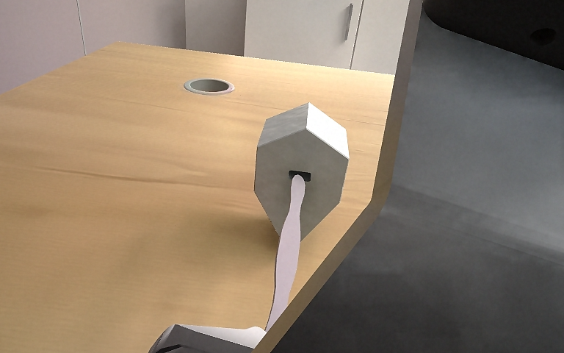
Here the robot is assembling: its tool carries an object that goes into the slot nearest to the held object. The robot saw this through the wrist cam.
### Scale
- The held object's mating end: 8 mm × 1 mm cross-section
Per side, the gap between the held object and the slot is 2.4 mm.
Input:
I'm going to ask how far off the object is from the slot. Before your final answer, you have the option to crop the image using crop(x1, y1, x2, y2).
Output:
crop(250, 140, 350, 240)
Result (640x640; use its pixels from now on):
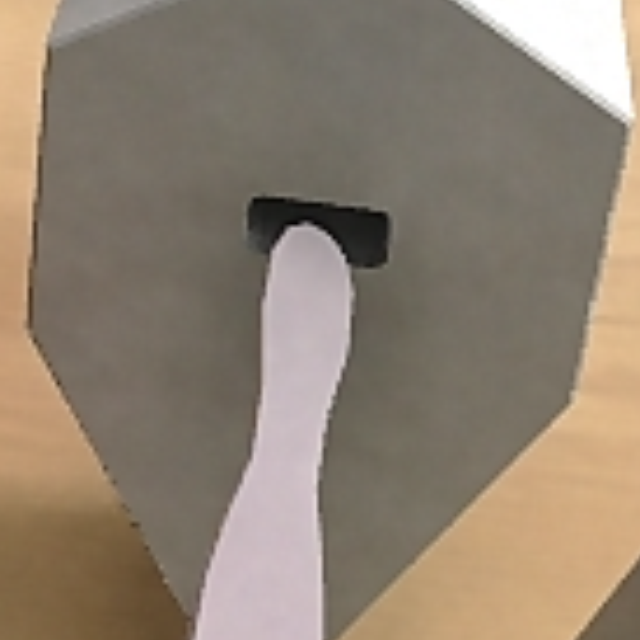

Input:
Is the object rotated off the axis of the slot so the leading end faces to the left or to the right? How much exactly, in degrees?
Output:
Right, 1°

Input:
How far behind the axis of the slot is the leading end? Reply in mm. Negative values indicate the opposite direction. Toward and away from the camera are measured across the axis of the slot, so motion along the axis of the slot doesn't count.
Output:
-4

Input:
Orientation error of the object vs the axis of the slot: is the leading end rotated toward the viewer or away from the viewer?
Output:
Toward

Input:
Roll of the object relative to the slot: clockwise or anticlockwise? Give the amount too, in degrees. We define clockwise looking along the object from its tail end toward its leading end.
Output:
Clockwise, 23°

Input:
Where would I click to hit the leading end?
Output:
[318, 231]

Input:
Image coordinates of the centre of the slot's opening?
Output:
[317, 232]

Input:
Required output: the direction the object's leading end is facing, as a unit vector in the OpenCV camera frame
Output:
[0.12, -0.52, 0.84]

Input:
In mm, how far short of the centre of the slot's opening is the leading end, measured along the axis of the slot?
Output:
6 mm

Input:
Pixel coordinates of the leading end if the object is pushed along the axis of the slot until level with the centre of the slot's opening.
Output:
[322, 193]
